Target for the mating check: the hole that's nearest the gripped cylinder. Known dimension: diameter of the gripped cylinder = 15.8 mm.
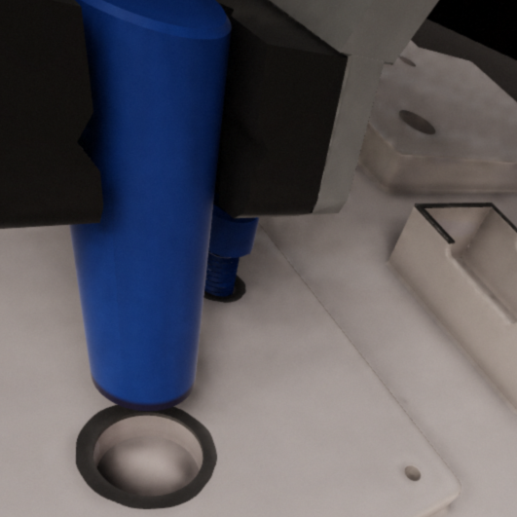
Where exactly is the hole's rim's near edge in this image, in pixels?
(149, 496)

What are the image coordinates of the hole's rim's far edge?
(151, 412)

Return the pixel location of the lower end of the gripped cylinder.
(145, 376)

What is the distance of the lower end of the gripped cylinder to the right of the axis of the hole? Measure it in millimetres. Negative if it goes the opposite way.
-1

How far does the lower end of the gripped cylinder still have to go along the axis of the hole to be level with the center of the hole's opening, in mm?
8 mm

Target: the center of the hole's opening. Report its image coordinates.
(150, 452)

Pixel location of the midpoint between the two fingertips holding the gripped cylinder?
(147, 206)

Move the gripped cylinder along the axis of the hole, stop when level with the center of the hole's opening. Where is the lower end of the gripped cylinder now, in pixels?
(144, 405)

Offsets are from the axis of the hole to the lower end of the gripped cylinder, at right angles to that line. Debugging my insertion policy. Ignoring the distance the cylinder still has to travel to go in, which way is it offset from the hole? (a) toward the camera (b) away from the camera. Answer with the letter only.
b

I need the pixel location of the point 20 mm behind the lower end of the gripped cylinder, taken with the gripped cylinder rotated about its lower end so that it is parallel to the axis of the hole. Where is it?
(146, 274)

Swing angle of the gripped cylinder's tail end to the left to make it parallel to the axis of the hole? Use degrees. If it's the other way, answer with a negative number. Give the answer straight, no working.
-1

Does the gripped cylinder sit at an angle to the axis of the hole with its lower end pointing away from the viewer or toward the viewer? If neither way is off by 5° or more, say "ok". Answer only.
ok

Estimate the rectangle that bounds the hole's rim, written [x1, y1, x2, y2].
[92, 412, 202, 495]
